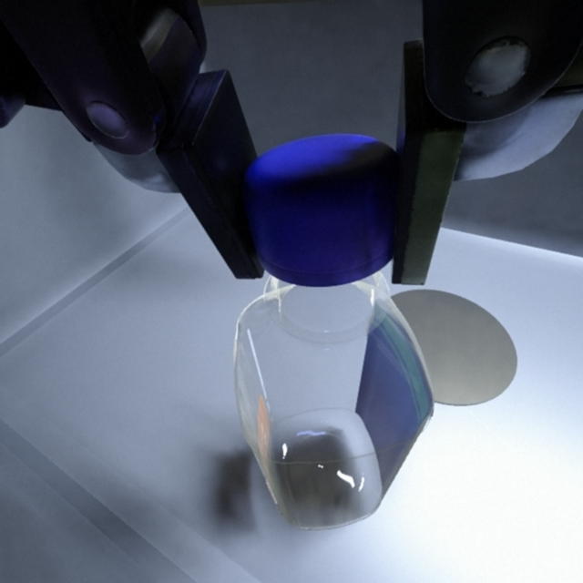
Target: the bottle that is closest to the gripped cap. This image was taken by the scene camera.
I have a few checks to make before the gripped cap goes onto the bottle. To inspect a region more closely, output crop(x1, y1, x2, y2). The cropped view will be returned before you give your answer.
crop(190, 150, 460, 420)
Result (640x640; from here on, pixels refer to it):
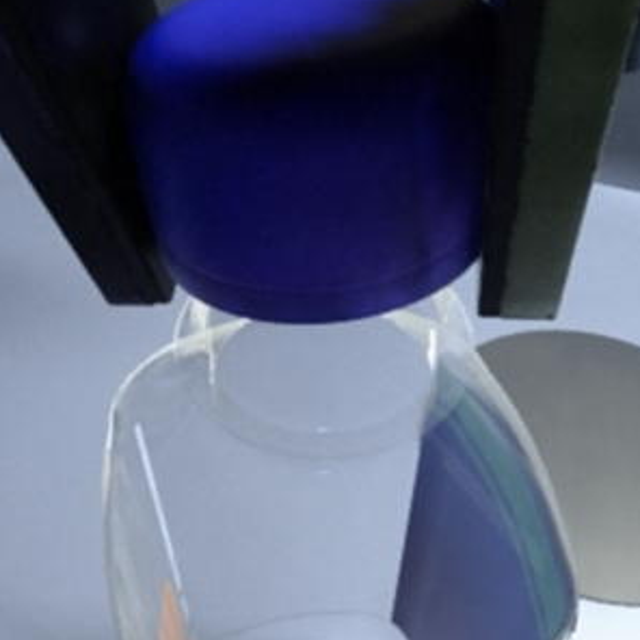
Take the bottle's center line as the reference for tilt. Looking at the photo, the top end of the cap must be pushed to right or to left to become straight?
right
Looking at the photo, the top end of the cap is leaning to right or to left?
left
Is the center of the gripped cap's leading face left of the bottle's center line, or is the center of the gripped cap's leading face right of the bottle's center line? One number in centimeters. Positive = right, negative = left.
-0.01
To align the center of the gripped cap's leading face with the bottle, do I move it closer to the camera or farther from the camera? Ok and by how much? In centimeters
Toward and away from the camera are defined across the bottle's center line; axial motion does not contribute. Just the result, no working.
farther, 0.17 cm
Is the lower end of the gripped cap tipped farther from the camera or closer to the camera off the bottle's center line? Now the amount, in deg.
closer, 4°
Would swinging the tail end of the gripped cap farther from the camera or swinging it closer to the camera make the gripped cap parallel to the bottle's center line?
closer
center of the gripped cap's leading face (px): [321, 221]
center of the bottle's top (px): [321, 319]
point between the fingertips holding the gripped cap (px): [333, 232]
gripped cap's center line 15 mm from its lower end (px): [307, 65]
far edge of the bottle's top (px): [322, 233]
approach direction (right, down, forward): [0.07, 0.70, 0.71]
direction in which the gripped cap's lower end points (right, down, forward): [0.15, 0.75, 0.65]
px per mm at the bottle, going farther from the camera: 6.4
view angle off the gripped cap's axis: 57°
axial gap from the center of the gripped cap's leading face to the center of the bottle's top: 1.46 cm
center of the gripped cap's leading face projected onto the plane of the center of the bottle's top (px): [320, 330]
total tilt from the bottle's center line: 7°
